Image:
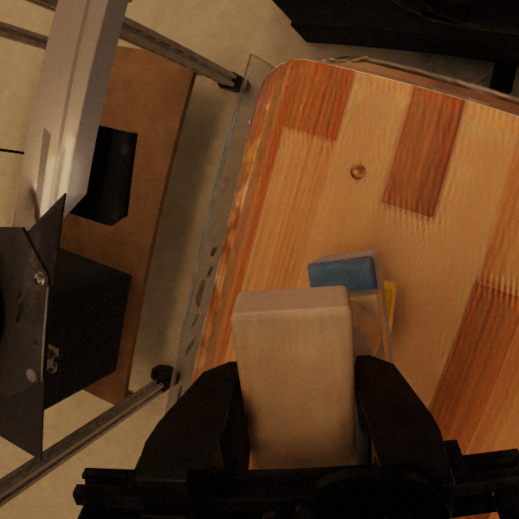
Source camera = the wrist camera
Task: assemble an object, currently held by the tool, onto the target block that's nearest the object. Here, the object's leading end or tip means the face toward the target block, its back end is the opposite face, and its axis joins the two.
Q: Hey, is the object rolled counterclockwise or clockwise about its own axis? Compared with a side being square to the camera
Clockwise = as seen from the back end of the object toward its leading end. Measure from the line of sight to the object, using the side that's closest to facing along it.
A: counterclockwise
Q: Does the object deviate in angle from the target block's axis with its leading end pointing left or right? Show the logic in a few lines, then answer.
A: Leading end at (300, 386)
10 mm back along its center line: (300, 406)
If it were straight, that would be at (291, 398)
The difference has a component of 8.5 px right
At about 3.64 px/mm, that's 8.5 / 3.64 = 2.3 mm
Its back end leans asin(2.3 / 10) = 13° that way, so its leading end points left
=> left
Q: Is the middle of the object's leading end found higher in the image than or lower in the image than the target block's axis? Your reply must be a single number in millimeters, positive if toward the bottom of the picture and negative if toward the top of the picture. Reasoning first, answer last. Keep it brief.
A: Leading end at (300, 386), target block at (330, 354)
Gap along the axis ≈ 40.4 mm
Pushed straight on, it lands at (329, 347)
Its miss has a component of 7.2 px toward the top of the picture
Scale that way ≈ 2.69 px/mm
Offset = 7.2 / 2.69 = 2.7 mm
=> -2.7
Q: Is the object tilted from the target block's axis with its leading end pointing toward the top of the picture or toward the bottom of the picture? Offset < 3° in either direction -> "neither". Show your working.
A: Leading end at (300, 386)
10 mm back along its center line: (300, 406)
If it were straight, that would be at (291, 398)
The difference has a component of 7.5 px toward the bottom of the picture
At about 3.44 px/mm, that's 7.5 / 3.44 = 2.2 mm
Its back end leans asin(2.2 / 10) = 13° that way, so its leading end points toward the top of the picture
=> up
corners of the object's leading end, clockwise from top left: (237, 289), (348, 282), (354, 464), (262, 468)
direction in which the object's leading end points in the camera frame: [0.00, -0.37, 0.93]
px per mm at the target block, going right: 2.8
